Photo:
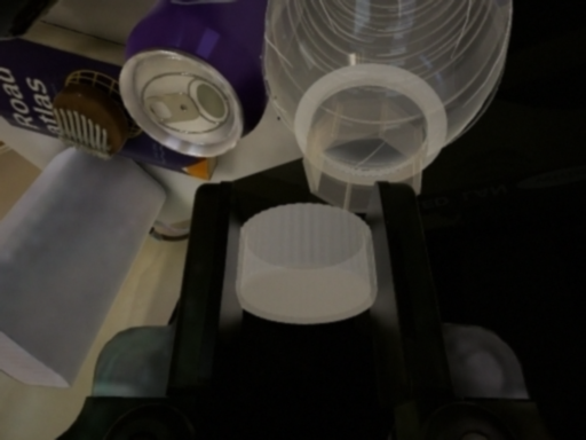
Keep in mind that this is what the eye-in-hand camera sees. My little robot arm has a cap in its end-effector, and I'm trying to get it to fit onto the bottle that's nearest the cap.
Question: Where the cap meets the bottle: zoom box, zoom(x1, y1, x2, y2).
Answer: zoom(130, 40, 480, 390)
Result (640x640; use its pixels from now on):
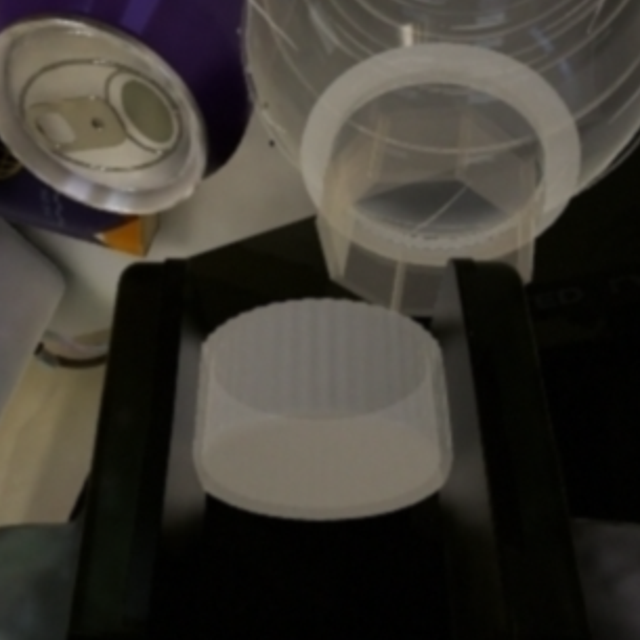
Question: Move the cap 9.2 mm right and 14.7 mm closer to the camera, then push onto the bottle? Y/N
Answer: No. Tilt the cap's tail end 11° left, pivoting on its leading end. Then make that move, and push it straight on.
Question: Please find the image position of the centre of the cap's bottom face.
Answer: [319, 370]
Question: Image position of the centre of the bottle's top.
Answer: [424, 252]
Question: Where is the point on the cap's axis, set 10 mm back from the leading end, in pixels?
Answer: [320, 448]
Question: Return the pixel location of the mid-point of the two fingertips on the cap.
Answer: [318, 306]
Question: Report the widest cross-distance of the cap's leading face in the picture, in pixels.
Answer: 247 px
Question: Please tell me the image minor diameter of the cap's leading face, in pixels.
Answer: 129 px
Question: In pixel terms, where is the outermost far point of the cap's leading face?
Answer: [314, 426]
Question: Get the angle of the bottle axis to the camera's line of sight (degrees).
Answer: 47°
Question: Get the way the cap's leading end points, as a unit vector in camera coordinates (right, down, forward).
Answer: [0.01, -0.82, 0.57]
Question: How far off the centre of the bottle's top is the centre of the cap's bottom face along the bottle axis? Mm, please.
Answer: 7.9 mm
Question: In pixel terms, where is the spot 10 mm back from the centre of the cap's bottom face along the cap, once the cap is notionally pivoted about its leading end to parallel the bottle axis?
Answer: [303, 445]
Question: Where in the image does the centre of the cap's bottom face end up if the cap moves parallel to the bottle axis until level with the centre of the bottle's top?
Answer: [331, 318]
